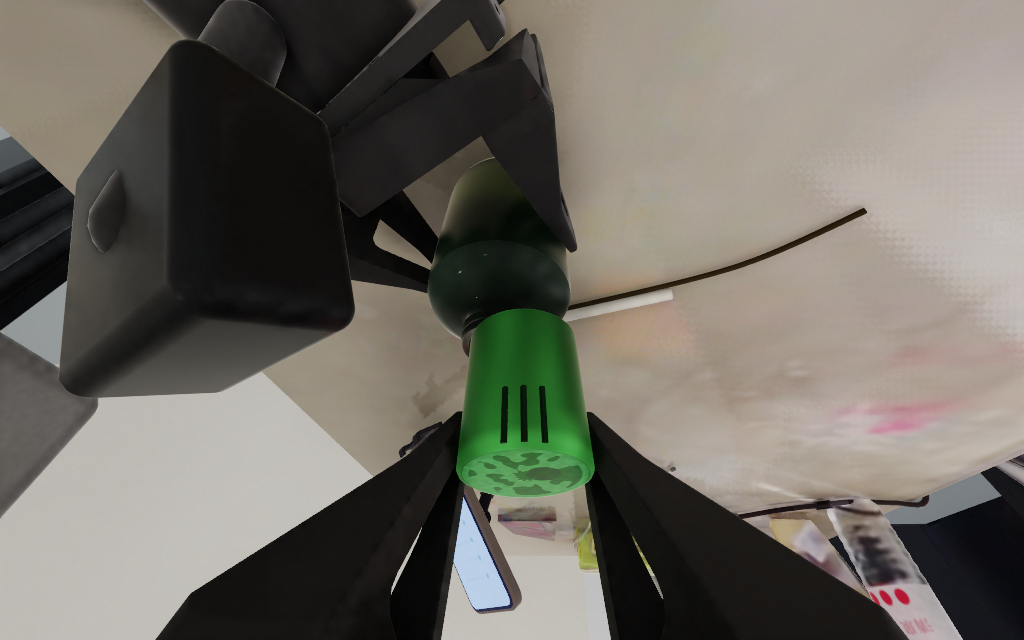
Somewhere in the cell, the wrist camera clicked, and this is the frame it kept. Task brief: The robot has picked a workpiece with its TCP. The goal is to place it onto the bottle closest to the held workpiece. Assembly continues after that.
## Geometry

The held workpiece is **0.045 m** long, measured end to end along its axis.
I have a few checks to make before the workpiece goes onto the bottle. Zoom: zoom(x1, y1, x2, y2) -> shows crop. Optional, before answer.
zoom(350, 210, 660, 520)
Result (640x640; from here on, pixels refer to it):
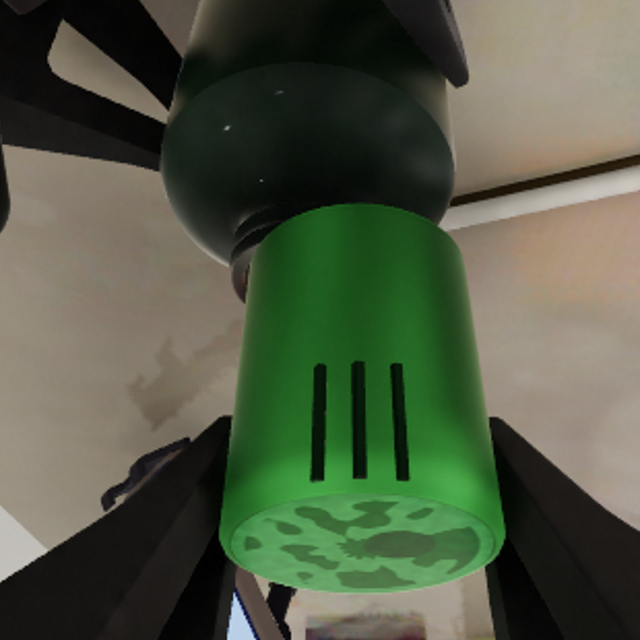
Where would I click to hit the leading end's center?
(357, 278)
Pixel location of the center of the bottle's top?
(300, 287)
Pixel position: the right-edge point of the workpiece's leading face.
(464, 280)
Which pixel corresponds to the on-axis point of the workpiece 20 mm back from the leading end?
(358, 379)
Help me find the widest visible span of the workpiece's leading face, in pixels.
216
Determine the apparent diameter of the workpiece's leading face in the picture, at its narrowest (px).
138
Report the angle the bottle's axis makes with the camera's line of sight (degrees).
51.9
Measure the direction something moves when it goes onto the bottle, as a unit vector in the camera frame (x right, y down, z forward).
[0.03, -0.73, 0.68]
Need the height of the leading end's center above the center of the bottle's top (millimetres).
3
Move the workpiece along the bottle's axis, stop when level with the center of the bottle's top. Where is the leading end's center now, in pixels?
(357, 262)
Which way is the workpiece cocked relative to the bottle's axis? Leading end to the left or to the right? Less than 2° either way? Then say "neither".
neither
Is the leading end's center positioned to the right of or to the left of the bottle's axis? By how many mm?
10 mm right
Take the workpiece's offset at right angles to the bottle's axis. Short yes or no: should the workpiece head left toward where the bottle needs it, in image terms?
Yes
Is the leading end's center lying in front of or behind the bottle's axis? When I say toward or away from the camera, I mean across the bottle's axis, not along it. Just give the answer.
in front
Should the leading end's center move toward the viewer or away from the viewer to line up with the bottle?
away
